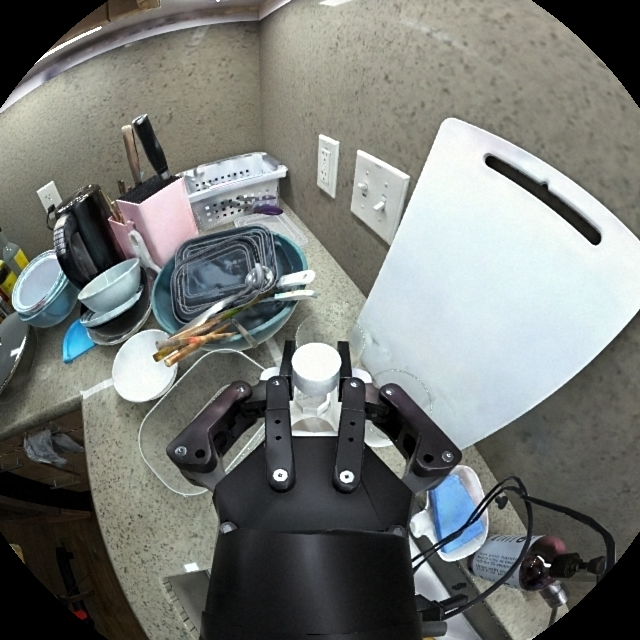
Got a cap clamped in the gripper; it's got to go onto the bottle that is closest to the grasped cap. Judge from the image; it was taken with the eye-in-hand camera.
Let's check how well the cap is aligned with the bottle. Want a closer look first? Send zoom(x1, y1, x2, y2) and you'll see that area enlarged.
zoom(250, 340, 350, 440)
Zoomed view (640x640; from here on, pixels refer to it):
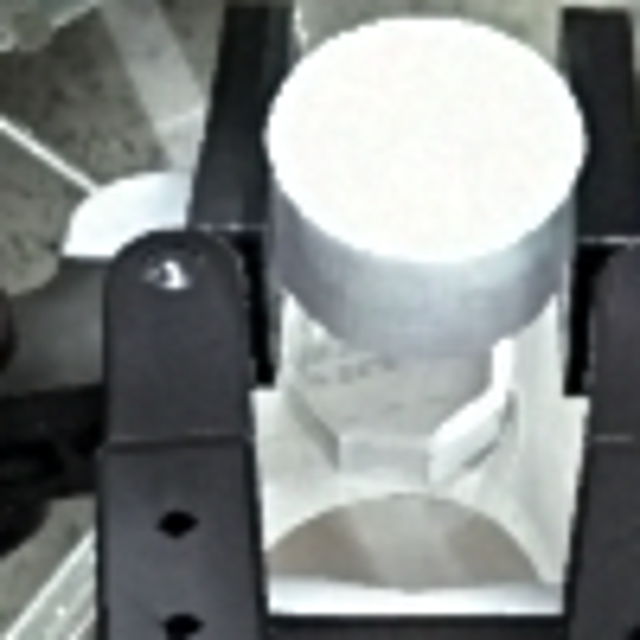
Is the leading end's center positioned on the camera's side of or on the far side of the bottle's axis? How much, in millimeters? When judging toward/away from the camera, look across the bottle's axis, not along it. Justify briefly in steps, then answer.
Leading end at (422,235), bottle at (399,342)
Gap along the axis ≈ 10.9 mm
Pushed straight on, it lands at (420,277)
Its miss has a component of 65.8 px away from the camera
Scale that way ≈ 8.65 px/mm
Offset = 65.8 / 8.65 = 7.6 mm
Answer: far side, 7.6 mm
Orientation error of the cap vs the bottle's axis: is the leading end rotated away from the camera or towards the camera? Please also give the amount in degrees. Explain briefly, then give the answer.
If it were straight, the cap would be seen about 25° from end-on
It's seen about 35° from end-on
Its top leans 35 - 25 = 10° away from the camera, so its leading end points towards the camera
Answer: towards, 10°
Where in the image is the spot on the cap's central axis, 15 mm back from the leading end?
(425,143)
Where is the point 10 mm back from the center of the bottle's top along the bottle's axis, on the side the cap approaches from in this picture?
(400,306)
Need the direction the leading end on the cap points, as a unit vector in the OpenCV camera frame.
[-0.03, 0.74, 0.67]
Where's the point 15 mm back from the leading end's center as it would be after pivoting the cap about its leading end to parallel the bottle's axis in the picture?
(426,168)
